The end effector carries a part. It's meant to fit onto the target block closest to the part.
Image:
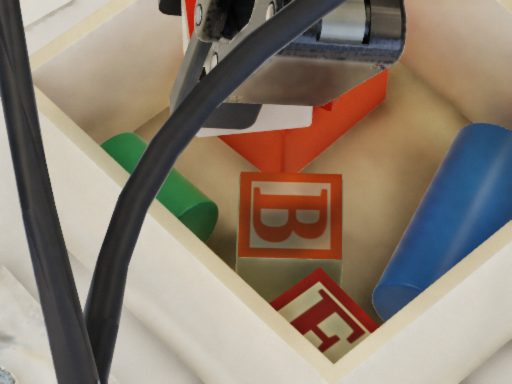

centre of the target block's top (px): [290, 214]
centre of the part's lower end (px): [246, 87]
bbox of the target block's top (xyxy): [235, 169, 343, 261]
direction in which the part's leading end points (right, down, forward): [0.00, 0.55, 0.84]
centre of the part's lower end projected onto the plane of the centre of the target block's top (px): [245, 204]
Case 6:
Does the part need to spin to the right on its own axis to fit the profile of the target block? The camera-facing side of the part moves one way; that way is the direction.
no
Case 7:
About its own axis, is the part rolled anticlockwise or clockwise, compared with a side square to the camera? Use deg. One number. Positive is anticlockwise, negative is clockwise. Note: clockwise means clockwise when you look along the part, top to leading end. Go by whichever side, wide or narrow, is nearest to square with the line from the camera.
7
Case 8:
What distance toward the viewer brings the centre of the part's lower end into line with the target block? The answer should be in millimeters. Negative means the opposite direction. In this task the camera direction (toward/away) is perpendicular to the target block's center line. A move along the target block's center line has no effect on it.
3.0
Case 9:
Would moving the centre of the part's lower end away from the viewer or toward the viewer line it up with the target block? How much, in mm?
toward, 3.0 mm
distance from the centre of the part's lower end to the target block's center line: 13.2 mm
